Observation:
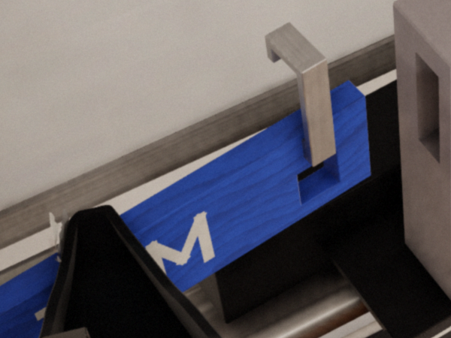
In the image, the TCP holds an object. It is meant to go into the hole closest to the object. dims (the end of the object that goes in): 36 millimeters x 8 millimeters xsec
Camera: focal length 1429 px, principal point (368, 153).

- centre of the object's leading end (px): (360, 128)
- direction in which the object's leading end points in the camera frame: [0.80, -0.49, 0.35]
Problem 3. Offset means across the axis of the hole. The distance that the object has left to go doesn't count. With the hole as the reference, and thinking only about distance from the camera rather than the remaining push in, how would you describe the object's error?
Further from the camera than the target
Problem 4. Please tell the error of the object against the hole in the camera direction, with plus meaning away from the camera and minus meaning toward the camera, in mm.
+4.6 mm
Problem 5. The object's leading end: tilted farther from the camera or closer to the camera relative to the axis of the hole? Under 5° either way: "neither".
neither
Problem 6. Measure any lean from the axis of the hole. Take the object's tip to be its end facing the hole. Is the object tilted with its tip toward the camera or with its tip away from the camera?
It's tilted 3.1° with its tip away from the camera.
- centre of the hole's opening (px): (428, 109)
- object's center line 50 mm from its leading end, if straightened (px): (207, 208)
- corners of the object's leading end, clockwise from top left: (348, 79), (365, 96), (371, 175), (355, 159)
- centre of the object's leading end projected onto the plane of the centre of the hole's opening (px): (416, 99)
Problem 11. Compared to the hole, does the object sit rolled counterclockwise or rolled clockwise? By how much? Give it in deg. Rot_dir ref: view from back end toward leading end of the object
counterclockwise, 0.4°
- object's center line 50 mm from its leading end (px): (214, 217)
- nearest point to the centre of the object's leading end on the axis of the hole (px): (371, 139)
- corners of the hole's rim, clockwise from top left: (415, 51), (438, 77), (439, 164), (418, 139)
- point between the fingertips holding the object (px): (107, 254)
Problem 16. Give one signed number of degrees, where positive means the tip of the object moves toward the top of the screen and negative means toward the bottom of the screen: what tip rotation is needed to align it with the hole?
-3.4
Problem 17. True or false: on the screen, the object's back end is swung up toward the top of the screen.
False
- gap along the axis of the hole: 19.3 mm
